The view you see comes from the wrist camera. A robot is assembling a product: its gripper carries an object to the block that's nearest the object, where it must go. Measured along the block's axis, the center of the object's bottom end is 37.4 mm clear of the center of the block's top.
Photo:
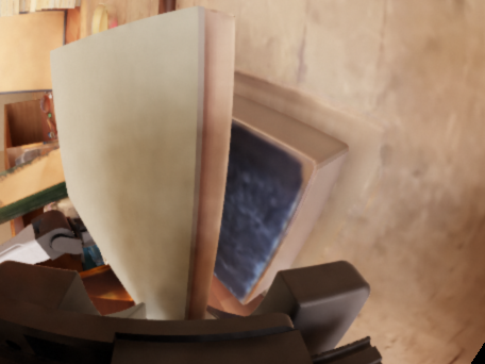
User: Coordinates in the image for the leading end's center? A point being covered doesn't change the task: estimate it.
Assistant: (105,160)
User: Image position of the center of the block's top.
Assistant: (151,150)
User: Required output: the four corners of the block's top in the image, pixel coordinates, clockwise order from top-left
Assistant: (100,59), (319,164), (244,307), (99,145)
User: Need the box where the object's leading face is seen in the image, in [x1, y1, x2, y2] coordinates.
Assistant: [62, 13, 236, 348]
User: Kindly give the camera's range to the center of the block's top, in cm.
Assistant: 19.3 cm
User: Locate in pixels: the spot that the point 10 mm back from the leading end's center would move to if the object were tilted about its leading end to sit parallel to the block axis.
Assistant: (91,163)
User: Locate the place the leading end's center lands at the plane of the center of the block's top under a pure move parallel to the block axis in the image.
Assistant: (151,151)
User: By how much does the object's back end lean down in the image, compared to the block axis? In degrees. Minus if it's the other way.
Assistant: 2
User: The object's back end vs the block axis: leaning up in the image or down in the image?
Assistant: Down
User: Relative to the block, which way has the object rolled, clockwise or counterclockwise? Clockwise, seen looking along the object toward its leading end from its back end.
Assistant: Counterclockwise
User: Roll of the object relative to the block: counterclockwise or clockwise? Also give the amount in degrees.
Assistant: Counterclockwise, 8°
